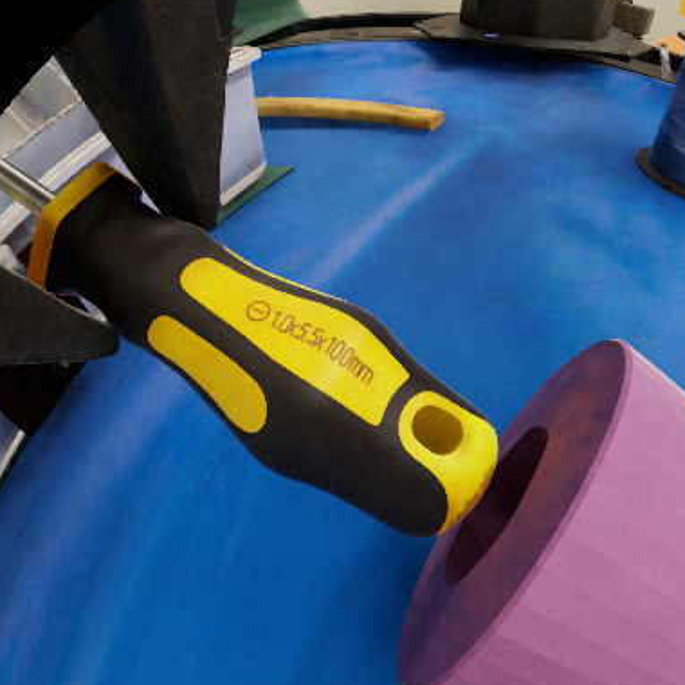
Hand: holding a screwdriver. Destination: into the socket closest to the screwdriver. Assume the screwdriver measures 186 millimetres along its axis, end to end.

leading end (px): [473, 494]
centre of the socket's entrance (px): [491, 502]
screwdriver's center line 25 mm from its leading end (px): [350, 410]
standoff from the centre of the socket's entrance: 2.5 mm
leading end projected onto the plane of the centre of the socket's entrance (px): [486, 502]
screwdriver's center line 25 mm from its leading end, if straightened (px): [347, 417]

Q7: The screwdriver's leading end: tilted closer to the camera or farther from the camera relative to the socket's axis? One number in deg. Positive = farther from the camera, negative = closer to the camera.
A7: 9.9

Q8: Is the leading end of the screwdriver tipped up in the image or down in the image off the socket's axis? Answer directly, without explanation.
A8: down

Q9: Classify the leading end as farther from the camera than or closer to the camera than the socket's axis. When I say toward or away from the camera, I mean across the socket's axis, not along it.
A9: farther

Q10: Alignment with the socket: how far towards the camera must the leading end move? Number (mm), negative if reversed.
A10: 4.0
